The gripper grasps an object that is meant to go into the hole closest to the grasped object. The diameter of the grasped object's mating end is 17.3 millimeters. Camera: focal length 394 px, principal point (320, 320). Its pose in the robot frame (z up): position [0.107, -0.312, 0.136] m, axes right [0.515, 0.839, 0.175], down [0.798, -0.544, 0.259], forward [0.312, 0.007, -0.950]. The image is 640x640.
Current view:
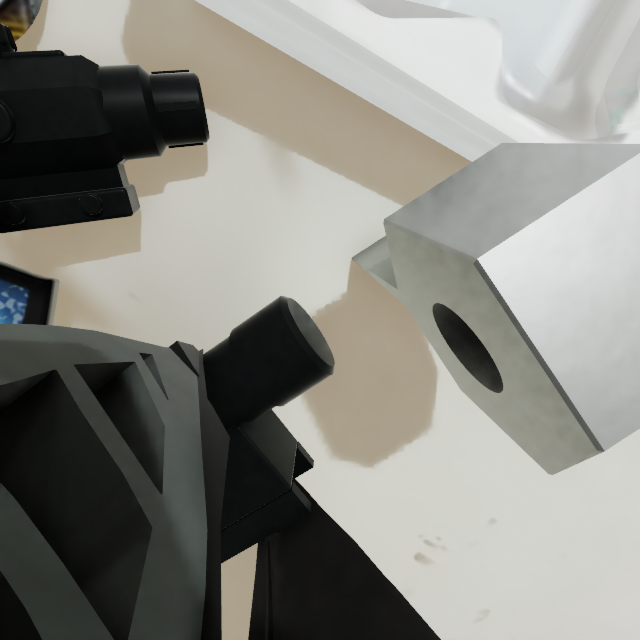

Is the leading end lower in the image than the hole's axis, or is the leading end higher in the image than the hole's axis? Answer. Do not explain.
Higher
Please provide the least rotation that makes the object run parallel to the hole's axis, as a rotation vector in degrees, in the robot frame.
[-9, 0, -4]
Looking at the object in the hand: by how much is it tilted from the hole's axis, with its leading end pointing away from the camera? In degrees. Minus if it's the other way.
-10
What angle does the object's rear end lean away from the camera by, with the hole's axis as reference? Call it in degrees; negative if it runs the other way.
10
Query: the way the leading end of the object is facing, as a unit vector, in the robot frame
[-0.07, 0.98, 0.16]
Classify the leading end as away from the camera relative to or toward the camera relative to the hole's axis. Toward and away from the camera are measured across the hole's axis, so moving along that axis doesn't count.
Toward
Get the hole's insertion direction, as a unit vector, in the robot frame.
[0.00, 1.00, 0.00]
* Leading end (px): (311, 331)
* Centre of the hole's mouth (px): (465, 347)
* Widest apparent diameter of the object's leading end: 94 px
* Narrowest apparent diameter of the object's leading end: 19 px
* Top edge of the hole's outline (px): (434, 303)
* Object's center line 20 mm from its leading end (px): (227, 387)
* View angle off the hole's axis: 75°
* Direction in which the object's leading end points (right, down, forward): [0.82, -0.55, -0.17]
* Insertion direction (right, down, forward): [0.84, -0.54, 0.01]
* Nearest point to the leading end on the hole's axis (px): (365, 412)
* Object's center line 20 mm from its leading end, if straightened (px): (220, 390)
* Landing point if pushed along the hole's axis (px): (419, 261)
